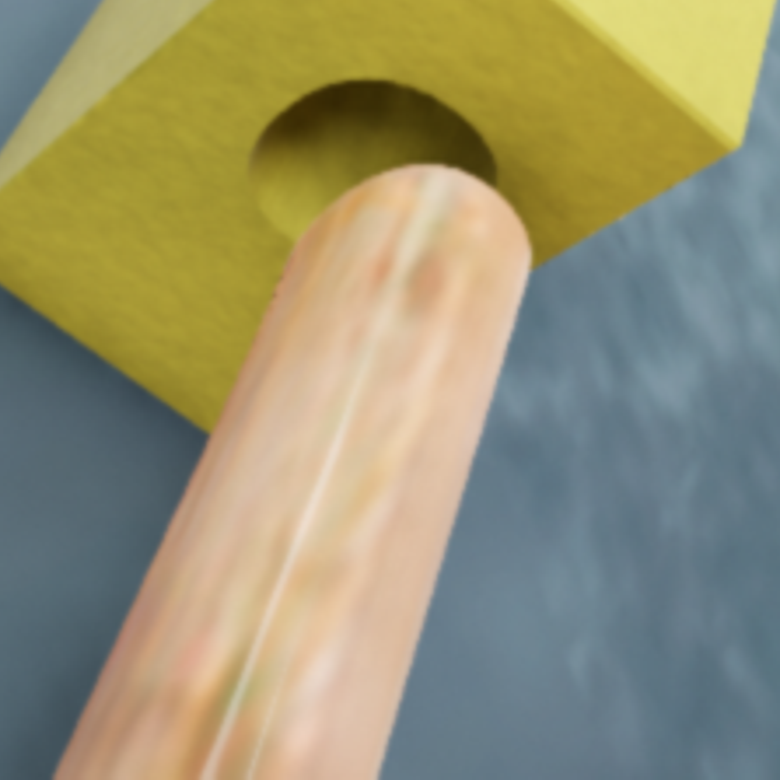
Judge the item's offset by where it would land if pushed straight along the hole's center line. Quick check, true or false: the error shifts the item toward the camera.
True
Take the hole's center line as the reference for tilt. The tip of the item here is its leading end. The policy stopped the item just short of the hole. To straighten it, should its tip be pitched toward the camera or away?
Its tip should be pitched toward the camera.
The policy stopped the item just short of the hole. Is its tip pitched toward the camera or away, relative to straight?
Its tip is pitched away from the camera.
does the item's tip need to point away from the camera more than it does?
no
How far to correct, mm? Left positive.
7.3 mm
